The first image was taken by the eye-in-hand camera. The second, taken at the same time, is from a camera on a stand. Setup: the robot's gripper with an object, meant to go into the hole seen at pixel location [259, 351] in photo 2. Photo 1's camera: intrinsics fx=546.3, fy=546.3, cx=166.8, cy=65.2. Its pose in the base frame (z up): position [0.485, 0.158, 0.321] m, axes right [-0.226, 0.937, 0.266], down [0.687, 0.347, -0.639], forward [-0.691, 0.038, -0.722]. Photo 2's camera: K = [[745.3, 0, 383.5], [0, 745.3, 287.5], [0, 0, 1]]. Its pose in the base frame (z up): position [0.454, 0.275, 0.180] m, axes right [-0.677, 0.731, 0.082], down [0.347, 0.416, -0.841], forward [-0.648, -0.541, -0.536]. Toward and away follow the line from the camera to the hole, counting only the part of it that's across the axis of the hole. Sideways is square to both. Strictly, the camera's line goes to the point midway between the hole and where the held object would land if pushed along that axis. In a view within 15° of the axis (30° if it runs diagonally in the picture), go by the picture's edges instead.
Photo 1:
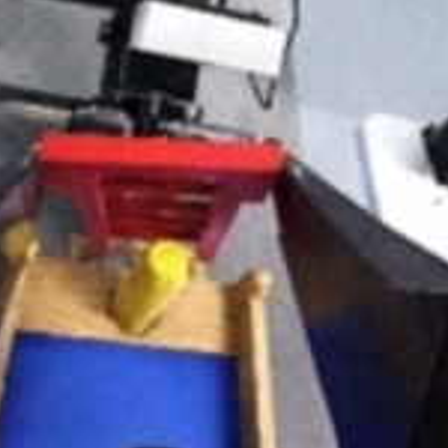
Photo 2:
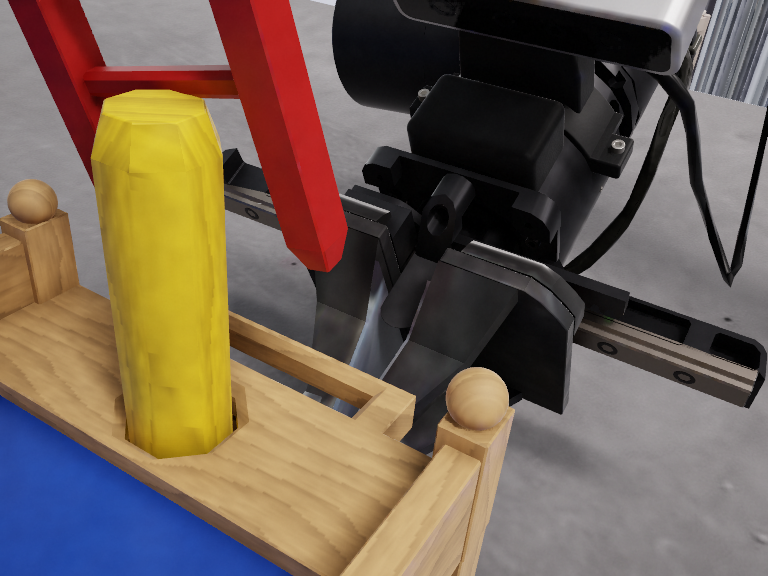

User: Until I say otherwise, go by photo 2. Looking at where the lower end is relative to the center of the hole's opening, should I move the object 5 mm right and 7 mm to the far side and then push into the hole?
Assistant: Not yet. Tilt the object's top 16 degrees right, pivoting on its lower end. Then make that move, and guide it straight in.
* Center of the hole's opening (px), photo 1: [137, 258]
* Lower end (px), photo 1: [153, 254]
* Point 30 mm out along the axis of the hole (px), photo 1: [154, 230]
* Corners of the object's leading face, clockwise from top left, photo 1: [97, 245], [208, 250], [208, 262], [96, 257]
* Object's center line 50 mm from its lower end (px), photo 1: [156, 216]
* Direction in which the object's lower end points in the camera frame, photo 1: [-0.04, 0.53, 0.85]
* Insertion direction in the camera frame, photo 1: [-0.27, 0.64, 0.72]
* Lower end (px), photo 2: [229, 250]
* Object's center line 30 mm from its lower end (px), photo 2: [164, 75]
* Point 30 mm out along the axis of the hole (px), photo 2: [258, 211]
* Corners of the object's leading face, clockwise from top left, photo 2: [129, 243], [147, 229], [346, 258], [329, 275]
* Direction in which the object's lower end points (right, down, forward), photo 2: [0.19, 0.81, 0.55]
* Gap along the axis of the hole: 26 mm
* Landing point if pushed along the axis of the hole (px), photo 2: [233, 373]
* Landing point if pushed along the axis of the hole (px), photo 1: [137, 278]
